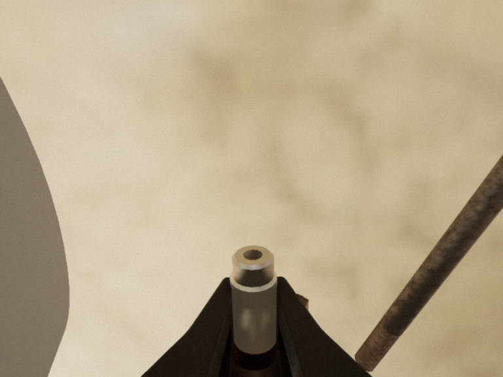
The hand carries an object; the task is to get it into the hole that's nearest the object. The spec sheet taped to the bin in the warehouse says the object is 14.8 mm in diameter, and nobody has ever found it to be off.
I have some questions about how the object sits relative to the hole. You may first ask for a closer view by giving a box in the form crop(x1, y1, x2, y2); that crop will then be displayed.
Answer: crop(160, 197, 340, 377)
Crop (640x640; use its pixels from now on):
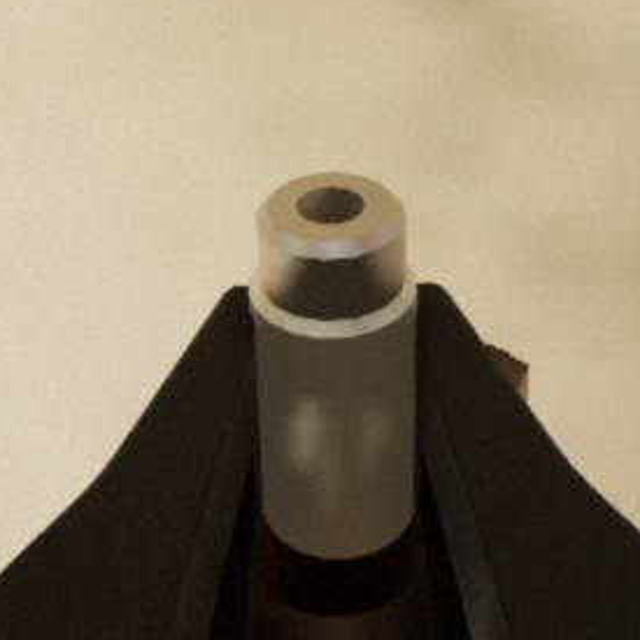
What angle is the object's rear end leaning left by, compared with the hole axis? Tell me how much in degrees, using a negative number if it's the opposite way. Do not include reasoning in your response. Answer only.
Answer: +1
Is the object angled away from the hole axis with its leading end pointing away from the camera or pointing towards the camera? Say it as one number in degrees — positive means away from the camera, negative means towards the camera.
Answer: 0
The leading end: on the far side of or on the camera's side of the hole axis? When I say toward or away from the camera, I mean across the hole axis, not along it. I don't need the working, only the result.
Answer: far side
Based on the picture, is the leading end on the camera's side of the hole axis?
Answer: no
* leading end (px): (339, 510)
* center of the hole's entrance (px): (335, 537)
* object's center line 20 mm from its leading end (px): (334, 339)
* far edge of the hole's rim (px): (335, 468)
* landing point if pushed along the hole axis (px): (339, 520)
